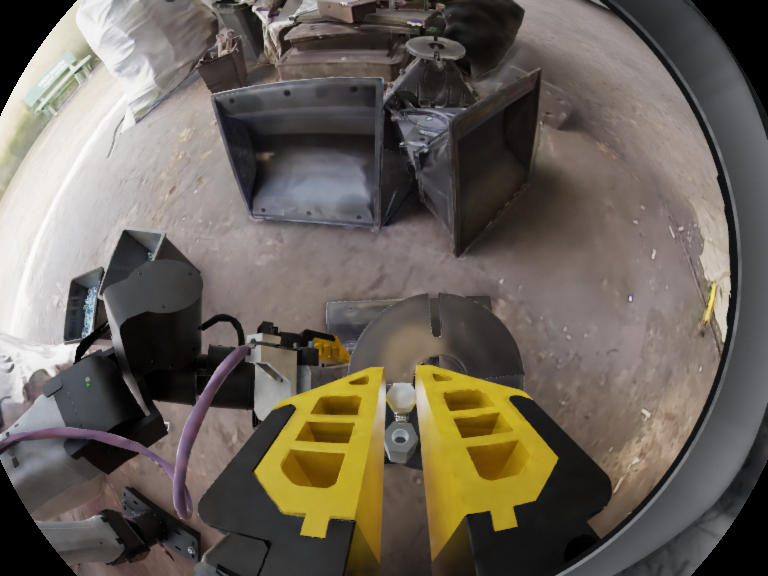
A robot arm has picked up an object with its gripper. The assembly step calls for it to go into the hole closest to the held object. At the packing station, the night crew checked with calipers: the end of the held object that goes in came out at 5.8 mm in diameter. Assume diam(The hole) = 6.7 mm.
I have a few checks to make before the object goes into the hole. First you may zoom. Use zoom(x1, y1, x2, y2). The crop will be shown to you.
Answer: zoom(330, 360, 430, 460)
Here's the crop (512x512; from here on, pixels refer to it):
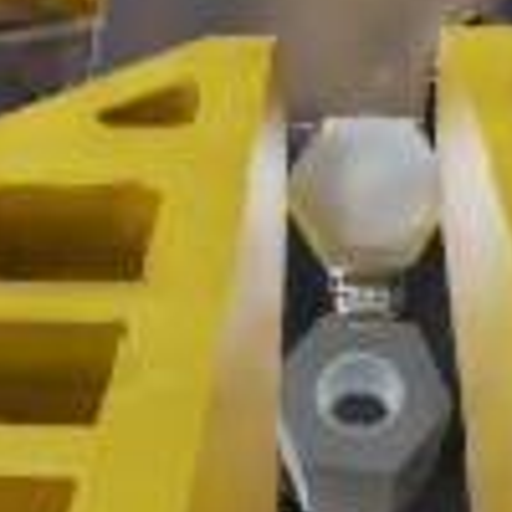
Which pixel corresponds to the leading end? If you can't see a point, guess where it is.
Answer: (367, 297)
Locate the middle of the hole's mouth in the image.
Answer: (359, 393)
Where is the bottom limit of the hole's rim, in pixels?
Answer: (360, 428)
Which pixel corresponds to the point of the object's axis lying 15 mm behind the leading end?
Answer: (367, 229)
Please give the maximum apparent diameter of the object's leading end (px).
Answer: 73
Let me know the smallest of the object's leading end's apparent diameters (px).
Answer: 67
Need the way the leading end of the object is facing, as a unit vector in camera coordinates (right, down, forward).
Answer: [0.05, 0.71, 0.70]
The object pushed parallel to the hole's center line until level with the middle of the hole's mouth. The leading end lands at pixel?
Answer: (365, 350)
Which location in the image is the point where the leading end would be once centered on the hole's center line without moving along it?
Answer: (361, 346)
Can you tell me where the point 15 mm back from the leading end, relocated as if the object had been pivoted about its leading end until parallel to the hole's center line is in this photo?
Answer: (369, 239)
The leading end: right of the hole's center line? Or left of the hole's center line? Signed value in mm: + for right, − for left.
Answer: +0.6
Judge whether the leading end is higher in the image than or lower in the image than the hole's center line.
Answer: higher
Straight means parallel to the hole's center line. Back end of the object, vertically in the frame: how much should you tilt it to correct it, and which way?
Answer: 3.0°, down
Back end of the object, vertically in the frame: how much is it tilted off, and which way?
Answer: 3.0°, up
